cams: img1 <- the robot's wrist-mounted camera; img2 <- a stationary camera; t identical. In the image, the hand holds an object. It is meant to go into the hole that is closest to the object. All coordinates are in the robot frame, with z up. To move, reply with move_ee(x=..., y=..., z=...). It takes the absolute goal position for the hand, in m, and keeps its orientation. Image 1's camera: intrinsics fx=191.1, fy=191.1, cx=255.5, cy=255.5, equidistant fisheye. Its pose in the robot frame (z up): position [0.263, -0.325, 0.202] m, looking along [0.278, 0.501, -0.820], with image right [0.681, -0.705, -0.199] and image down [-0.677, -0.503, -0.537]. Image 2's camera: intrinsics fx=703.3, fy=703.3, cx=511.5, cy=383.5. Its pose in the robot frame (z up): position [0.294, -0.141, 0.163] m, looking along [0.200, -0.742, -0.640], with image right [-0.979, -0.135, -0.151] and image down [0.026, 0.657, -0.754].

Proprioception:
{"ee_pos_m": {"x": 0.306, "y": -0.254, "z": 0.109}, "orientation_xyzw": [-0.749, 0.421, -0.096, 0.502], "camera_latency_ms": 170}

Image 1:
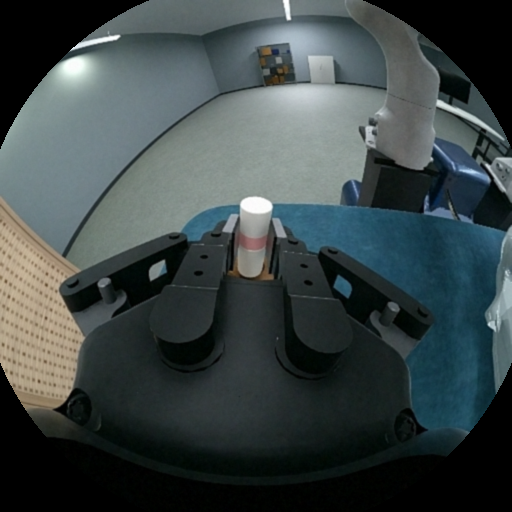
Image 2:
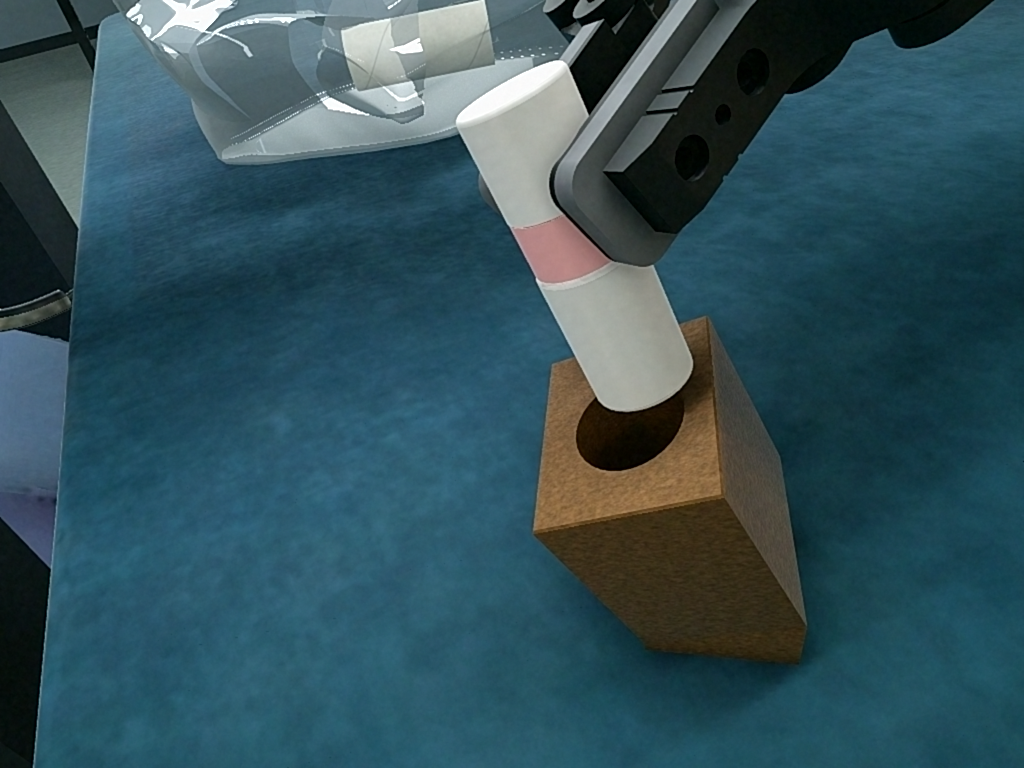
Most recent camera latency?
170 ms

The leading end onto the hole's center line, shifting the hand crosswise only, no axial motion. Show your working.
Now at {"x": 0.306, "y": -0.254, "z": 0.109}
Move by {"x": 0.005, "y": 0.005, "z": -0.003}
x: 0.306 + 0.005 = 0.311
y: -0.254 + 0.005 = -0.249
z: 0.109 - 0.003 = 0.106
Final answer: move_ee(x=0.311, y=-0.249, z=0.106)
